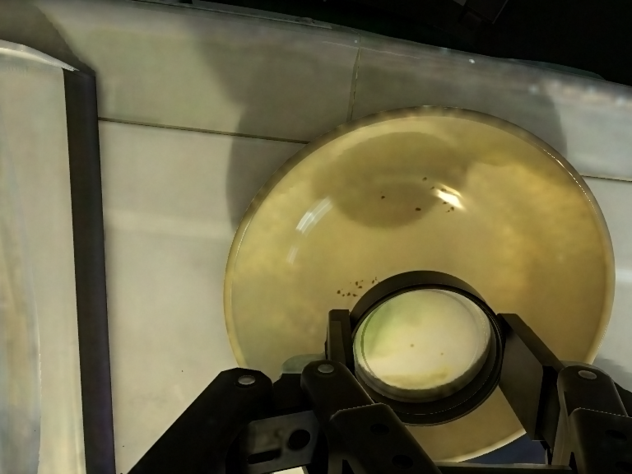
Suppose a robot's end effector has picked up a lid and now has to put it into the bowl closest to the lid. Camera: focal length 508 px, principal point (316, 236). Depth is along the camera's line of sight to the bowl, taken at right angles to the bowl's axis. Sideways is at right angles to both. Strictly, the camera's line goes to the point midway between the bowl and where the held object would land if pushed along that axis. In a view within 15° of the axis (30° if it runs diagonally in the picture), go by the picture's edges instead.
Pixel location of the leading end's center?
(418, 339)
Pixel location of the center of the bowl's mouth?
(418, 306)
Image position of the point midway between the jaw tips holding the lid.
(418, 334)
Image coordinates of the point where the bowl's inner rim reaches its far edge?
(479, 449)
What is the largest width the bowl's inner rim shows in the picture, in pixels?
379
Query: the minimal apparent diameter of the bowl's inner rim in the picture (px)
342
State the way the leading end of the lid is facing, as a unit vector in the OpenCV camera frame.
[0.01, -0.31, 0.95]
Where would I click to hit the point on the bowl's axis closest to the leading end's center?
(430, 332)
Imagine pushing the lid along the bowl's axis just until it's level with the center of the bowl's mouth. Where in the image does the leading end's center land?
(407, 312)
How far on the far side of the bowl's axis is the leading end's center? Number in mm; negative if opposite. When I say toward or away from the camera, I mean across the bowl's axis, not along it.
+0.8
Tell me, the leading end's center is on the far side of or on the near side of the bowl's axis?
Far side
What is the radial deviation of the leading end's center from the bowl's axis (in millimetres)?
4.5
